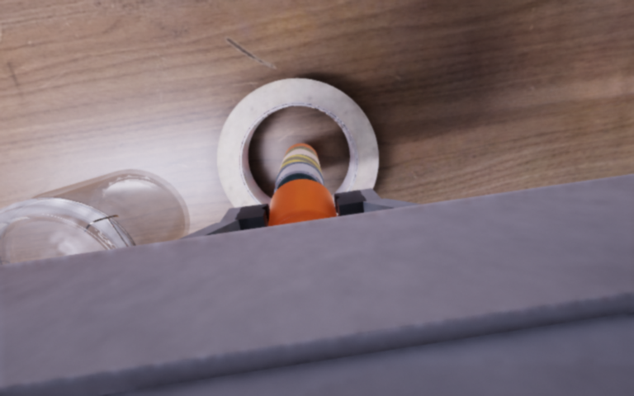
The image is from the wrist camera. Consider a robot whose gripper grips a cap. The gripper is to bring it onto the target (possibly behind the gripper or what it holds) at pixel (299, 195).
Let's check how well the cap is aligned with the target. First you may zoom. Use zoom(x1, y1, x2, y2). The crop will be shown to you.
zoom(230, 120, 360, 250)
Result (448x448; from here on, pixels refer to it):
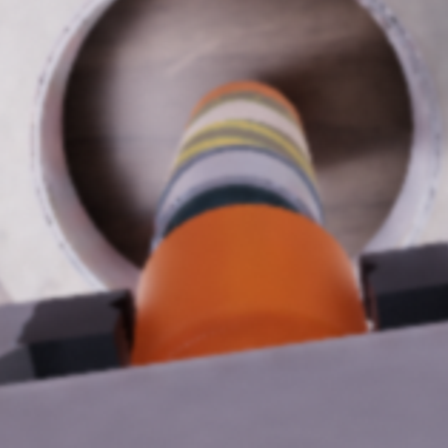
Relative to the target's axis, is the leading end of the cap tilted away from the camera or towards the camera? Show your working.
If it were straight, the cap would be seen about 19° from end-on
It's seen about 31° from end-on
Its rear end leans 31 - 19 = 12° away from the camera, so its leading end points towards the camera
Final answer: Towards
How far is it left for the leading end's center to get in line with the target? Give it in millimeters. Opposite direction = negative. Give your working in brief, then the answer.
Leading end at x=248, y=302, target at x=238, y=262
Gap along the axis ≈ 18.9 mm
Pushed straight on, it lands at x=249, y=258
Its miss has a component of 10.3 px right
Scale that way ≈ 7.27 px/mm
Offset = 10.3 / 7.27 = 1.4 mm
Final answer: 1.4
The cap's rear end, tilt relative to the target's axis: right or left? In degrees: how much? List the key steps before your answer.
Leading end at x=248, y=302
10 mm back along its center line: x=251, y=348
If it were straight, that would be at x=247, y=331
The difference has a component of 4.6 px right
At about 8.94 px/mm, that's 4.6 / 8.94 = 0.5 mm
Its rear end leans asin(0.5 / 10) = 3° that way, so its leading end points left
Final answer: 3° right
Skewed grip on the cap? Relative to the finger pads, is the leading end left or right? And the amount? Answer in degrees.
0°
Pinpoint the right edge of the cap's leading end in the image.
x=357, y=303
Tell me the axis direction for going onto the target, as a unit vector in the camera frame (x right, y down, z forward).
[-0.04, -0.30, 0.95]
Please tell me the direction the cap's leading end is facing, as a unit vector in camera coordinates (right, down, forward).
[-0.08, -0.49, 0.87]
